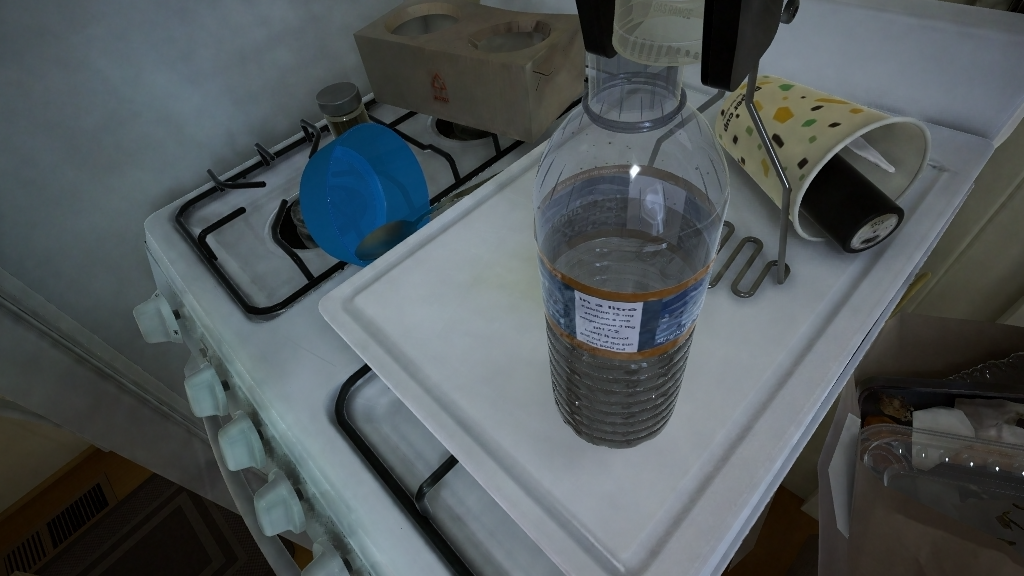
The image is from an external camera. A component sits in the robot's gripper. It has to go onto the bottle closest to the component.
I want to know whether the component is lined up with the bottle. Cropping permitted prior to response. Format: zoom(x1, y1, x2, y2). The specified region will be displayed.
zoom(500, 0, 800, 300)
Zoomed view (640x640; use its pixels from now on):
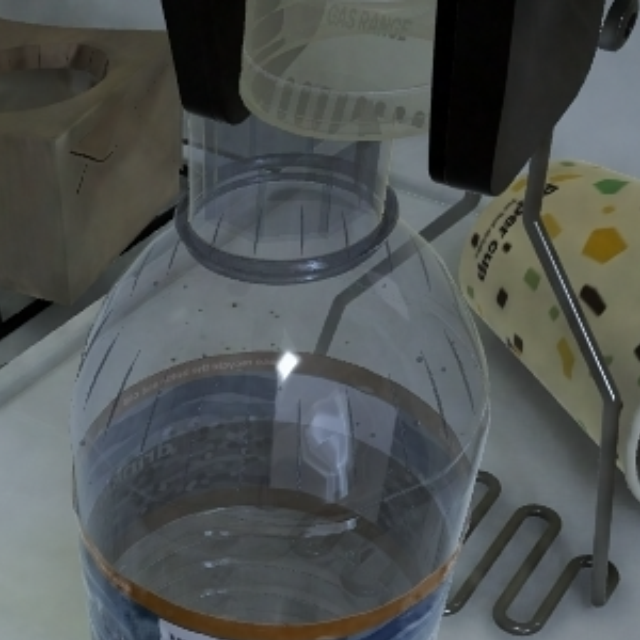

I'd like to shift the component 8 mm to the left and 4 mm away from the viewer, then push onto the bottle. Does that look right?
Yes. It's already straight, so go ahead.
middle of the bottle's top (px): (290, 124)
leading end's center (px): (363, 81)
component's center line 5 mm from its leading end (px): (369, 34)
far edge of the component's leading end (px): (366, 29)
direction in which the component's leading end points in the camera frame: [0.12, 0.63, 0.76]
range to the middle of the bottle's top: 14.4 cm
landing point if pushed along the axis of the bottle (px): (356, 141)
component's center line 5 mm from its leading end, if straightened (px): (369, 34)
